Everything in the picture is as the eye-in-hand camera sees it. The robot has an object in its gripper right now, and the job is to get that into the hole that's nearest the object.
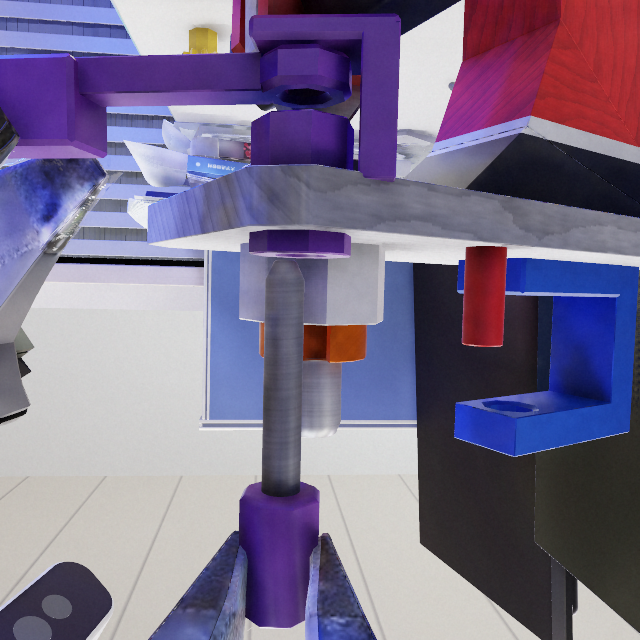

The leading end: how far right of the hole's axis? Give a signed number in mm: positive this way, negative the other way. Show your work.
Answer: Leading end at (285, 260), hole at (300, 255)
Gap along the axis ≈ 1.2 mm
Pushed straight in, it lands at (285, 253)
Its miss has a component of 15.0 px left
Scale that way ≈ 5.46 px/mm
Offset = 15.0 / 5.46 = 2.7 mm
So: -2.7
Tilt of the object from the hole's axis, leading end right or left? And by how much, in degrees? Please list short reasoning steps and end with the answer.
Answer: Leading end at (285, 260)
50 mm back along its center line: (279, 537)
If it were straight, that would be at (279, 534)
The difference has a component of 0.5 px right
At about 5.51 px/mm, that's 0.5 / 5.51 = 0.1 mm
Its back end leans asin(0.1 / 50) = 0° that way
So: 0°
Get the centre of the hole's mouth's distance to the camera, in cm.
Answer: 10.6 cm
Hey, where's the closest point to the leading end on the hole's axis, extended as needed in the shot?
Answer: (300, 262)
